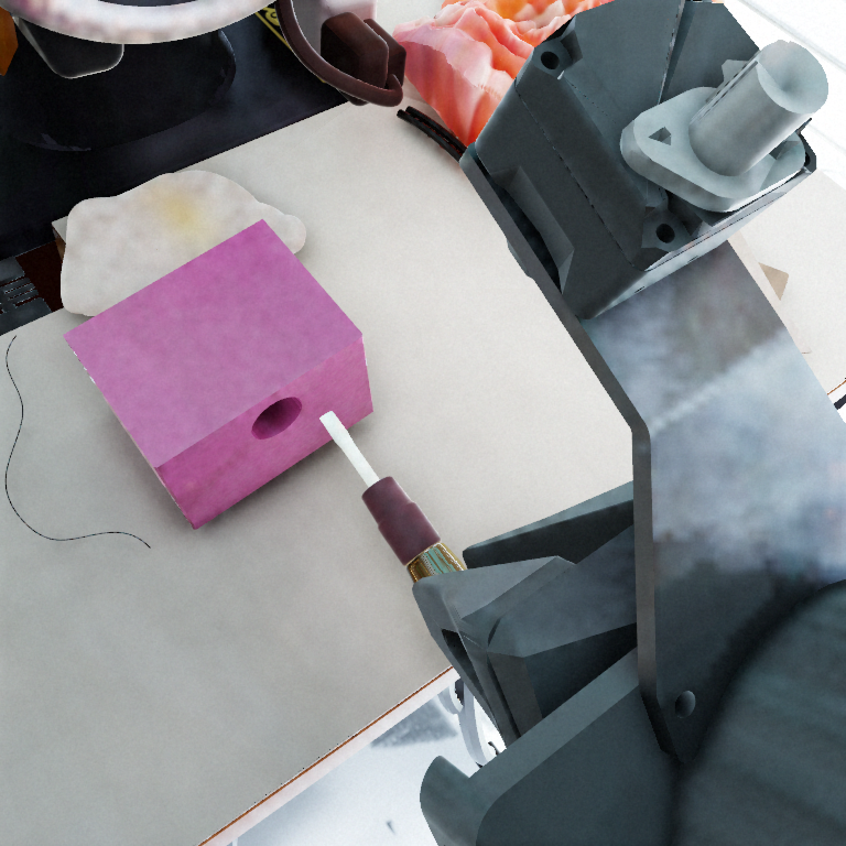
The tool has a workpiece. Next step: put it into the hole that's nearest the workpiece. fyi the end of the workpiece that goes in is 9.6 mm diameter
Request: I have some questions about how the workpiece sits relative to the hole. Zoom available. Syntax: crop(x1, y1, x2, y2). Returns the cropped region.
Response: crop(190, 310, 430, 550)
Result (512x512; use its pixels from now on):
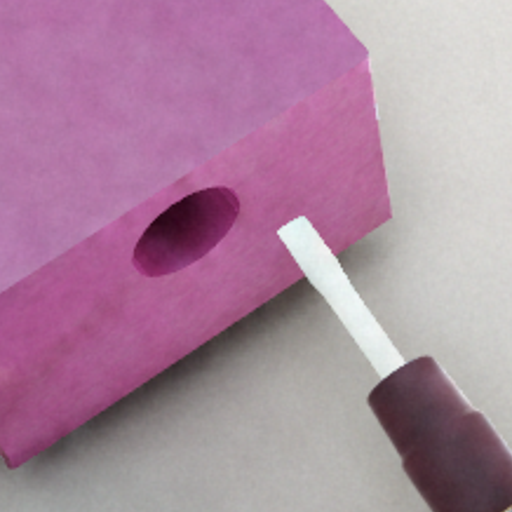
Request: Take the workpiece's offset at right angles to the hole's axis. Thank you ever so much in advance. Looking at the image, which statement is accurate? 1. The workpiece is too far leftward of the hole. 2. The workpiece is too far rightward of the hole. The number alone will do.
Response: 2
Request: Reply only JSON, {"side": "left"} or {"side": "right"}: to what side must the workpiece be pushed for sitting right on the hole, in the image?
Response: {"side": "left"}
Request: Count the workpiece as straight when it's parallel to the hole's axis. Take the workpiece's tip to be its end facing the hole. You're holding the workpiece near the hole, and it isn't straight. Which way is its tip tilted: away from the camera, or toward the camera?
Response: toward
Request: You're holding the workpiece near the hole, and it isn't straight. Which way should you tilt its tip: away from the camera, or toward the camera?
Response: away
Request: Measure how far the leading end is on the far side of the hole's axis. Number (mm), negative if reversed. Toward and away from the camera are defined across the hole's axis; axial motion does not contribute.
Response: -2.2
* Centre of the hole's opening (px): (186, 232)
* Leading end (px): (290, 223)
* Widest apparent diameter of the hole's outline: 128 px
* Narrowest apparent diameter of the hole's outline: 60 px
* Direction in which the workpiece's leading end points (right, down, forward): [-0.57, -0.79, 0.23]
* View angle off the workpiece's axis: 73°
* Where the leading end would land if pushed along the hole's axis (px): (249, 172)
